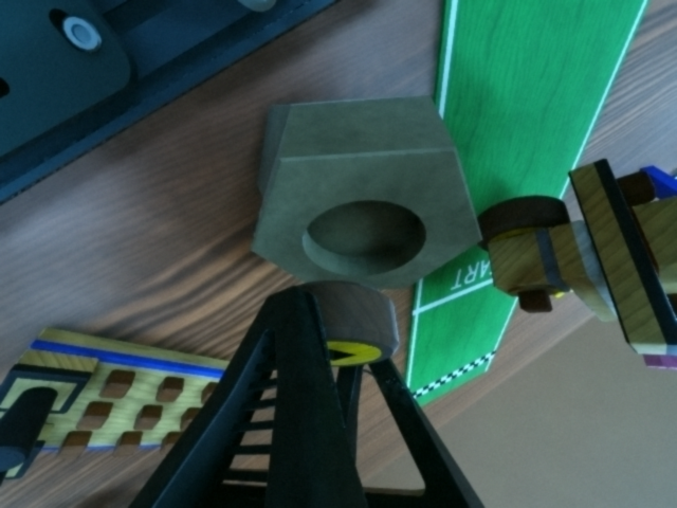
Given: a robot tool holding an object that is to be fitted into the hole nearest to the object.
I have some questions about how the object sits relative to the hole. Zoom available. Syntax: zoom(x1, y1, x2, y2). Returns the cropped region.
zoom(180, 90, 520, 430)
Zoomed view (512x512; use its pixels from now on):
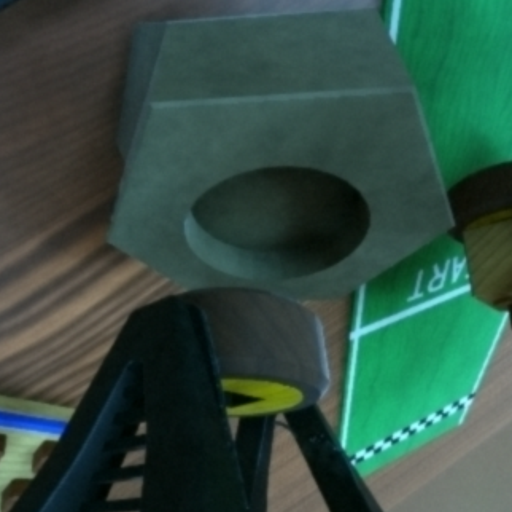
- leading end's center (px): (229, 326)
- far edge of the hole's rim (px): (273, 280)
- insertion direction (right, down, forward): [0.00, -0.82, 0.57]
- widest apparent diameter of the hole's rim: 185 px
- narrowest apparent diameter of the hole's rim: 113 px
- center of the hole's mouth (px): (276, 234)
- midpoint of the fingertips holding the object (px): (224, 338)

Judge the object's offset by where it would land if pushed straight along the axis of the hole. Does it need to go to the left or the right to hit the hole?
right

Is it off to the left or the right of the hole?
left
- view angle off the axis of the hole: 53 degrees
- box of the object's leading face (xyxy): [142, 283, 316, 354]

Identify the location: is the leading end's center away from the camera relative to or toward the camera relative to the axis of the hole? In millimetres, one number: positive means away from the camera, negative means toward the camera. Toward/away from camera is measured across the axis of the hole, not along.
14.1

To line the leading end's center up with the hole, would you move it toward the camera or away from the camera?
toward
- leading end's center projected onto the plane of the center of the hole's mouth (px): (230, 262)
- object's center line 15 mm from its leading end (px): (228, 379)

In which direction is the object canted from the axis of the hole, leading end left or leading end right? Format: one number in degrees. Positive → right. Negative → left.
0
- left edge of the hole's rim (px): (185, 237)
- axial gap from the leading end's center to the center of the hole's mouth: 21.8 mm
